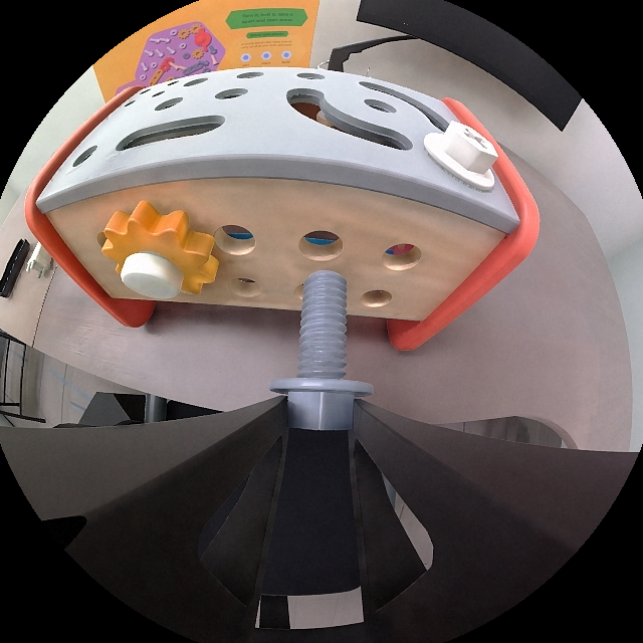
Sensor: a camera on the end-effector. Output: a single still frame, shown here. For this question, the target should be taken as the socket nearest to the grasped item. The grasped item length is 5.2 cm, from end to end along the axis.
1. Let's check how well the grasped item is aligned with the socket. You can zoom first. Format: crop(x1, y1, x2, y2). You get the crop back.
crop(110, 140, 430, 460)
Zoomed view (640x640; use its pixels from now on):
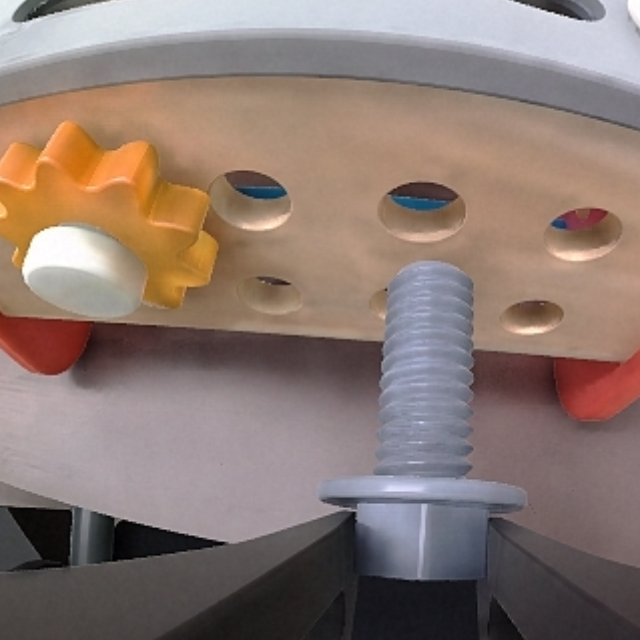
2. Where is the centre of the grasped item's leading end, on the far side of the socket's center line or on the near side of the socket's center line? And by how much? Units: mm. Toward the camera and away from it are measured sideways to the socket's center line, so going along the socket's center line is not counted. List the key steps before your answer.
Leading end at [433, 279], socket at [422, 213]
Gap along the axis ≈ 14.0 mm
Pushed straight in, it lands at [433, 224]
Its miss has a component of 10.8 px to the far side
Scale that way ≈ 3.4 px/mm
Offset = 10.8 / 3.4 = 3.2 mm
=> Far side, 3.2 mm
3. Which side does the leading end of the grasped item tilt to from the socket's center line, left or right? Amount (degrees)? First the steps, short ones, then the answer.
Leading end at [433, 279]
50 mm back along its center line: [422, 562]
If it were straight, that would be at [430, 562]
The difference has a component of 8.6 px left
At about 6.66 px/mm, that's 8.6 / 6.66 = 1.3 mm
Its tail end leans asin(1.3 / 50) = 1° that way, so its leading end points right
=> Right, 1°
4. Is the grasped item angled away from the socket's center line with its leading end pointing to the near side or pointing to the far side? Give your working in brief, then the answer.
If it were straight, the grasped item would be seen about 53° from end-on
It's seen about 58° from end-on
Its tail end leans 58 - 53 = 5° to the far side, so its leading end points to the near side
=> Near side
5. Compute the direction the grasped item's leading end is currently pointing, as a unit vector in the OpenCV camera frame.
[0.04, -0.93, 0.37]
